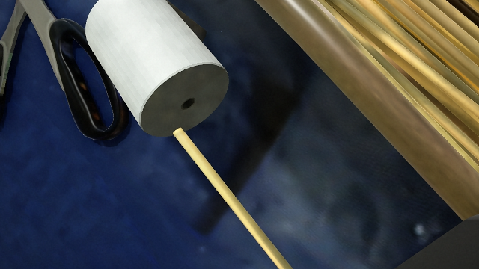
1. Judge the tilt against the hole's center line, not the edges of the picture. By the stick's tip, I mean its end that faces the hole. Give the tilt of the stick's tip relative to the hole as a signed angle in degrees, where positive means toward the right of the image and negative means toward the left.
-3°
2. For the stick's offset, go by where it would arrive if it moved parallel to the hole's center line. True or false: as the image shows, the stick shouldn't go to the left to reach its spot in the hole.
True
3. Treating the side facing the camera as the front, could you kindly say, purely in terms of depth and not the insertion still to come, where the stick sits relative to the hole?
In front of it
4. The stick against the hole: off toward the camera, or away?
toward the camera
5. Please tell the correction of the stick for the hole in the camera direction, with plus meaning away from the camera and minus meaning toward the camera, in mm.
+2.9 mm
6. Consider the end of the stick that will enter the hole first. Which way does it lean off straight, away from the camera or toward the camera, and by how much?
Toward the camera, 15°
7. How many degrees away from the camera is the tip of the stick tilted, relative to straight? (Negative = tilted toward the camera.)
-15°
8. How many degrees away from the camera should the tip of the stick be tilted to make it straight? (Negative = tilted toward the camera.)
15°
